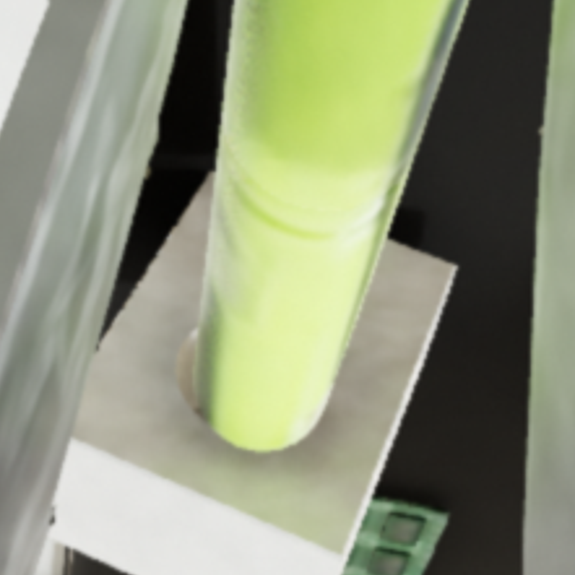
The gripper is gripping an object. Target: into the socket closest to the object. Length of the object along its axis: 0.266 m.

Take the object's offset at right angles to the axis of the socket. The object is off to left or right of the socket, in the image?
Right

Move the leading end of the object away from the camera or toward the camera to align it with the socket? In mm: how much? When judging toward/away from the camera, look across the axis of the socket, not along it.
away, 6.5 mm

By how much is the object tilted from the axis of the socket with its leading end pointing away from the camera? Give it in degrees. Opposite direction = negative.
15

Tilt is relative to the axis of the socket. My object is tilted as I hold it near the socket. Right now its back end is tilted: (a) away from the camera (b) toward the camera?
b

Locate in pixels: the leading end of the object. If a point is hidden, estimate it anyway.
[261, 388]

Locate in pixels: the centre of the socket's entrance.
[248, 373]

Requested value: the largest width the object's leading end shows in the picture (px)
131 px

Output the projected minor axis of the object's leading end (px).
124 px

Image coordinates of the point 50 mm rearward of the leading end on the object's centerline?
[300, 224]

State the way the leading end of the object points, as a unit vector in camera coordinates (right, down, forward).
[-0.10, 0.55, 0.83]

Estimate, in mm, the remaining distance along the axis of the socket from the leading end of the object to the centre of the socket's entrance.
6.0 mm

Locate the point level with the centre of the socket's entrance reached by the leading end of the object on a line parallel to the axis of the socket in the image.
[255, 413]

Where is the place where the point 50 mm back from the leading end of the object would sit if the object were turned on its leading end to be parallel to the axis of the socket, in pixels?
[320, 132]
